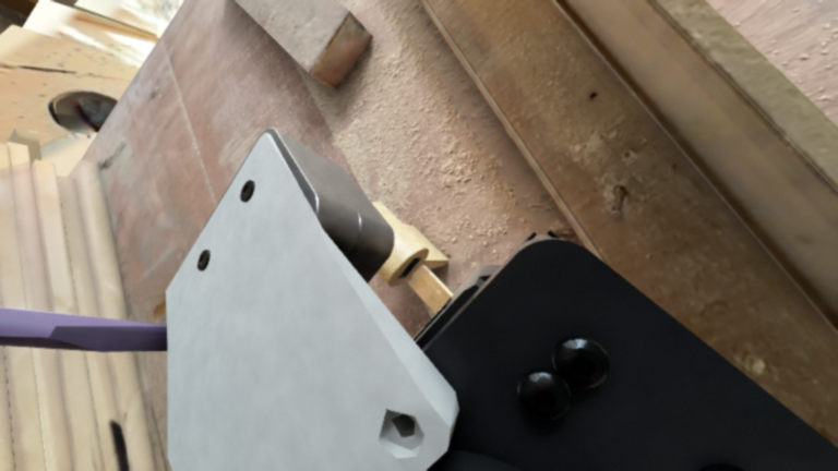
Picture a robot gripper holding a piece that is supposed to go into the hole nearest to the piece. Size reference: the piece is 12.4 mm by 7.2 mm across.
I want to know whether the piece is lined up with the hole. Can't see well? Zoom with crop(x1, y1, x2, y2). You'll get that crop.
crop(360, 230, 470, 340)
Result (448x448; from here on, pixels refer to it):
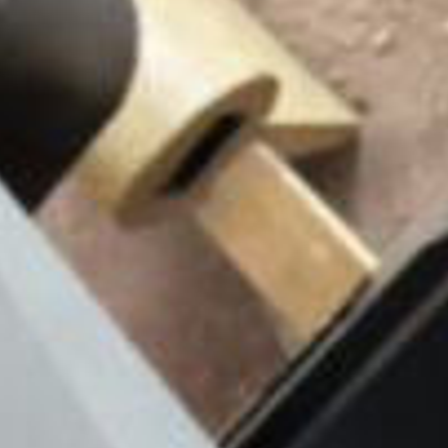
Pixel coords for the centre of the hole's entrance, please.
(201, 154)
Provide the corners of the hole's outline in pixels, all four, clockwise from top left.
(220, 114), (250, 113), (184, 192), (151, 198)
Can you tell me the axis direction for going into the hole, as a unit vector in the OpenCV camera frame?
[-0.68, -0.66, 0.34]
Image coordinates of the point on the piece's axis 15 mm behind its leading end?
(306, 260)
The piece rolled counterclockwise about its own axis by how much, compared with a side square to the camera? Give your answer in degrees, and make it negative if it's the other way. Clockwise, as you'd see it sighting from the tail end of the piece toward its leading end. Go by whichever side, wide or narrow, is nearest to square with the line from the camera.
12
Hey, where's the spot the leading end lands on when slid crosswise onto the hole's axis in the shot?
(225, 179)
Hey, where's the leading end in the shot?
(224, 175)
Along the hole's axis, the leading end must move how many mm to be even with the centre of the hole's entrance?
4.6 mm
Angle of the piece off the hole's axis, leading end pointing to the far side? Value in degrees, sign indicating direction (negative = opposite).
0
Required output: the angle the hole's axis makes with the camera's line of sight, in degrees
74
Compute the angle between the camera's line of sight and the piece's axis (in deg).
75
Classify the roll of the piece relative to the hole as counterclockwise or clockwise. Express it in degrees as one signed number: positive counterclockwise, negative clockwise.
-8
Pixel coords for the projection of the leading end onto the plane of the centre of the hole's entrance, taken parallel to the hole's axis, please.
(200, 150)
